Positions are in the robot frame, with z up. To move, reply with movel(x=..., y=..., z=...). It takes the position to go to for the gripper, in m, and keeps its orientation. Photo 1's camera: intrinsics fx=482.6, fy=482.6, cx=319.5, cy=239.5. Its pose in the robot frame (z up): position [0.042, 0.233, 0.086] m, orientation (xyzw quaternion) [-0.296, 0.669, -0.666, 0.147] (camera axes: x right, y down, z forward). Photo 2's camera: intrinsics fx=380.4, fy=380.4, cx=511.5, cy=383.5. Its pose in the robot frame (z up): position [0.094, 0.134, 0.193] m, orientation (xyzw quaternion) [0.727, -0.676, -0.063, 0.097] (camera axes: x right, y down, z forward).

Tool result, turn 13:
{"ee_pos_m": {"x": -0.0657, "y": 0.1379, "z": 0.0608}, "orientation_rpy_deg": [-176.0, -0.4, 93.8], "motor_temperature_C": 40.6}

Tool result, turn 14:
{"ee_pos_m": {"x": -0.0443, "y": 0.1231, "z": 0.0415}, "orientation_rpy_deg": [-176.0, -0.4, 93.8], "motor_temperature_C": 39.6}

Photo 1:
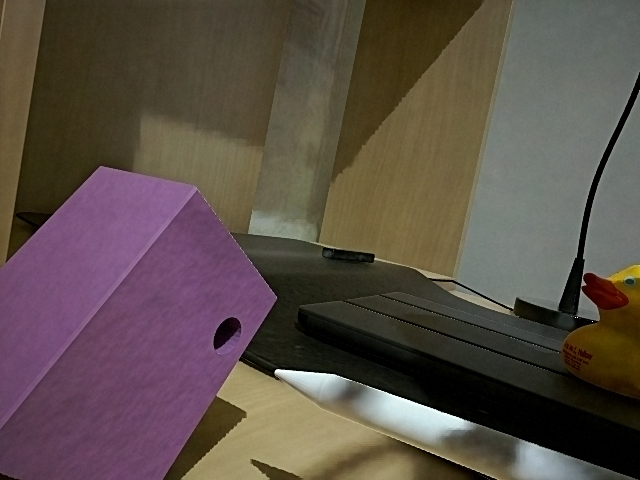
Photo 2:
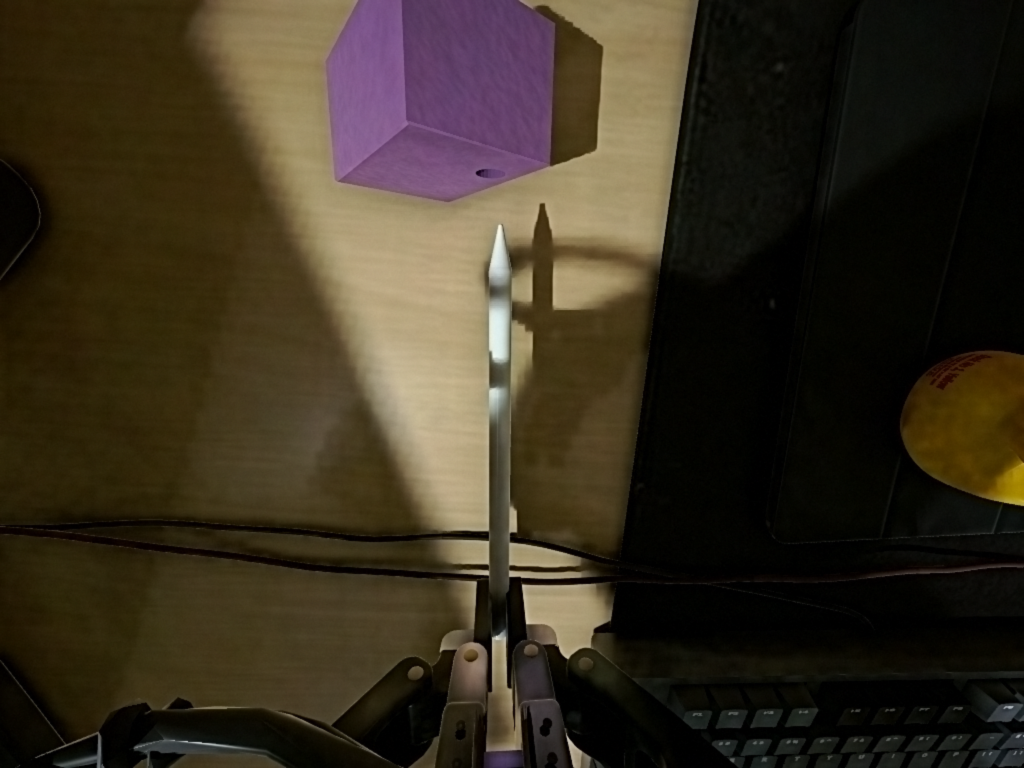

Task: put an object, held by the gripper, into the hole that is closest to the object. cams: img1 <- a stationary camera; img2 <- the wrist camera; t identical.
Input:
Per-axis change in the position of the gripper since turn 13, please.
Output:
{"x": 0.0214, "y": -0.0148, "z": -0.0193}

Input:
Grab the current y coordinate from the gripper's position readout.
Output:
0.1231
